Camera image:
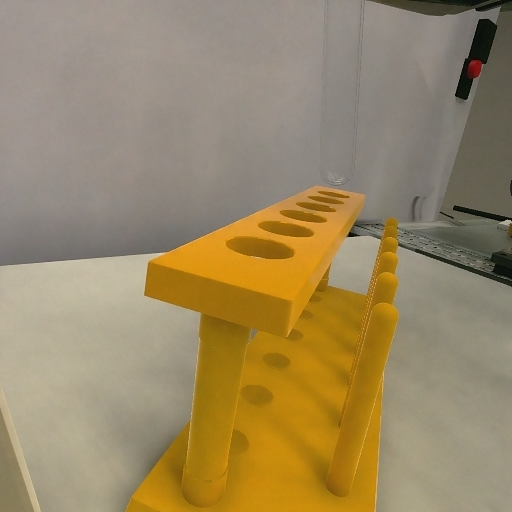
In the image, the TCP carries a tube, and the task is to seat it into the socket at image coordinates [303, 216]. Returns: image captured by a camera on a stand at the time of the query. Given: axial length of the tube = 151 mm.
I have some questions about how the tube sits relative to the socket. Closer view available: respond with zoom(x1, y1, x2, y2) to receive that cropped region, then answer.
zoom(180, 40, 450, 310)
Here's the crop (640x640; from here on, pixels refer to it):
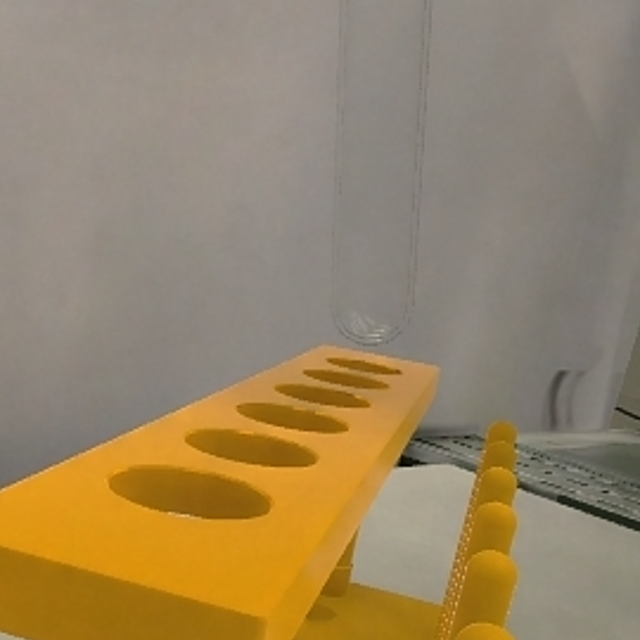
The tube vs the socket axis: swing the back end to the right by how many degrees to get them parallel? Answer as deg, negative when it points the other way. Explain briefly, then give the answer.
Leading end at [369, 345]
50 mm back along its center line: [383, 46]
If it were straight, that would be at [431, 50]
The difference has a component of 47.9 px to the left
At about 6.01 px/mm, that's 47.9 / 6.01 = 8.0 mm
Its back end leans asin(8.0 / 50) = 9° that way, so its leading end points to the right
Answer: +9
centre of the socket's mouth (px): [292, 417]
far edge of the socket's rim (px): [296, 407]
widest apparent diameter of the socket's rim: 114 px
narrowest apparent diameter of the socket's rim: 22 px
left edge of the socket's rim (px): [237, 407]
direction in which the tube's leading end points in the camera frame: [0.02, 0.95, 0.32]
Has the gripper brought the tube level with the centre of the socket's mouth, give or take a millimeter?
no
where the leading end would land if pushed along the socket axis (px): [351, 432]
